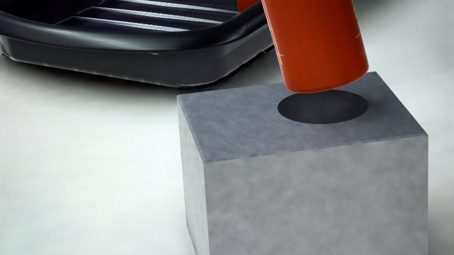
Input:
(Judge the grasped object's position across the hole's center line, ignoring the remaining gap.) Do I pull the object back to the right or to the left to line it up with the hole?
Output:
left
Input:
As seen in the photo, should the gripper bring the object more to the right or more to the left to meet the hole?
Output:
It should bring it more to the left.
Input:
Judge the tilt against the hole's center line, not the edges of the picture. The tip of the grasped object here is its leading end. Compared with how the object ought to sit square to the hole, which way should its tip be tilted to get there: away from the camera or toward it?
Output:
Away from the camera
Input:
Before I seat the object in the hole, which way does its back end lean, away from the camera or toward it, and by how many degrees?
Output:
Away from the camera, by 5 degrees.
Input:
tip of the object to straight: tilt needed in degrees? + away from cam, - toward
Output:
+5°
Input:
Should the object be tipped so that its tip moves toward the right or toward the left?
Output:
Its tip should move toward the left.
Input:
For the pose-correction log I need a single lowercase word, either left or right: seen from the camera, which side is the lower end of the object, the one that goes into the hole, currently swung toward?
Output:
right
